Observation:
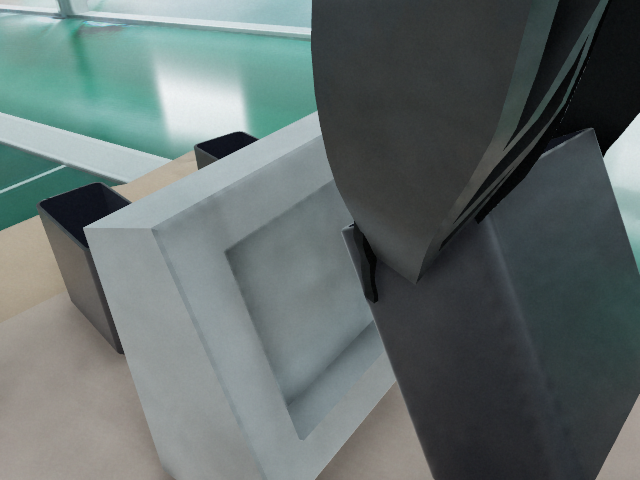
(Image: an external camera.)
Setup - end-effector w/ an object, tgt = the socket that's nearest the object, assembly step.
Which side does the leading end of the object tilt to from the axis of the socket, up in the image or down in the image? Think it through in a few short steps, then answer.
Leading end at (454, 301)
20 mm back along its center line: (544, 291)
If it were straight, that would be at (550, 311)
The difference has a component of 19.2 px up in the image
At about 5.34 px/mm, that's 19.2 / 5.34 = 3.6 mm
Its tail end leans asin(3.6 / 20) = 10° that way, so its leading end points down in the image
=> down

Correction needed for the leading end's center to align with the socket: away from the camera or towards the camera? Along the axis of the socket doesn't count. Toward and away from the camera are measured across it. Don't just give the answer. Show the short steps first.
Leading end at (454, 301), socket at (339, 288)
Gap along the axis ≈ 38.1 mm
Pushed straight in, it lands at (321, 287)
Its miss has a component of 18.1 px towards the camera
Scale that way ≈ 2.46 px/mm
Offset = 18.1 / 2.46 = 7.4 mm
=> away

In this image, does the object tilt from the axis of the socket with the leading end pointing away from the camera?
yes

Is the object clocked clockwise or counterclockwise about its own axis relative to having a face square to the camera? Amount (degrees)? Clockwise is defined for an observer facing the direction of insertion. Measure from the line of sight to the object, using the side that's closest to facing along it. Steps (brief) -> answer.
Across its leading end, its midline runs from (415, 192) to (491, 406)
Square to the camera, that would run from (438, 188) to (471, 421)
So it's rolled about 20° counterclockwise
=> 20° counterclockwise

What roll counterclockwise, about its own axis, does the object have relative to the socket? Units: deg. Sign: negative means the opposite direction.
-9

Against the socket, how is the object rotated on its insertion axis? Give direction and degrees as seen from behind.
Clockwise 9°
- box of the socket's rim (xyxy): [223, 152, 417, 443]
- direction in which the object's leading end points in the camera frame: [-0.67, 0.18, 0.73]
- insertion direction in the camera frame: [-0.74, -0.02, 0.67]
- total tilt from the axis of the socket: 12°
